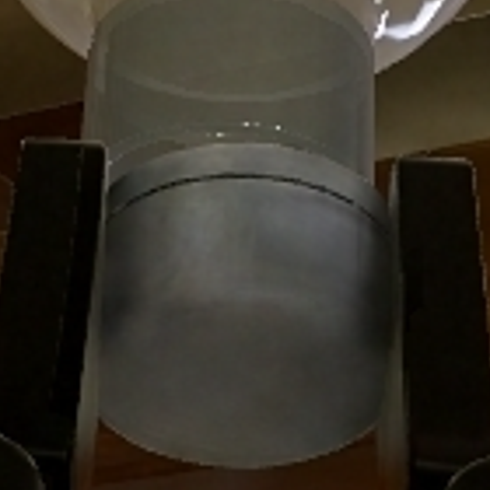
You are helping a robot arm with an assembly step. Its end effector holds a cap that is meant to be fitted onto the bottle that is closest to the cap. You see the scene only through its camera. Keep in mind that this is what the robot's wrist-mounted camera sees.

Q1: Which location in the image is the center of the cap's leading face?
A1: (242, 238)

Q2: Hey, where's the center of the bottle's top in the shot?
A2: (225, 207)

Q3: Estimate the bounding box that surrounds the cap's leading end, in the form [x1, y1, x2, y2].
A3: [86, 139, 398, 328]

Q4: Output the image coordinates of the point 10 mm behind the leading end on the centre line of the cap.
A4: (240, 335)

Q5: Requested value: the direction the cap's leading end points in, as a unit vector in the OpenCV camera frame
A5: [0.03, -0.73, 0.69]

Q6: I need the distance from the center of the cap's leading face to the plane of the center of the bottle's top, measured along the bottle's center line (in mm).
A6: 4.7

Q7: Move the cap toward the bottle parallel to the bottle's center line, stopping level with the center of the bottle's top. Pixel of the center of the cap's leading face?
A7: (244, 191)

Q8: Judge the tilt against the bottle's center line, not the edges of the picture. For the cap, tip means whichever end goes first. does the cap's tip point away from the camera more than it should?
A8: yes

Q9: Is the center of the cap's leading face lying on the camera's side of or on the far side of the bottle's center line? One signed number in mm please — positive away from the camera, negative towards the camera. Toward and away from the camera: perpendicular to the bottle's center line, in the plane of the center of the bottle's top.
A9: -2.7

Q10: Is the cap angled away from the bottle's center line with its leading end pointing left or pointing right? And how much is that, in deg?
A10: 1° left

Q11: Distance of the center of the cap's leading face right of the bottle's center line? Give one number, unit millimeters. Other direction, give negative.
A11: +1.6
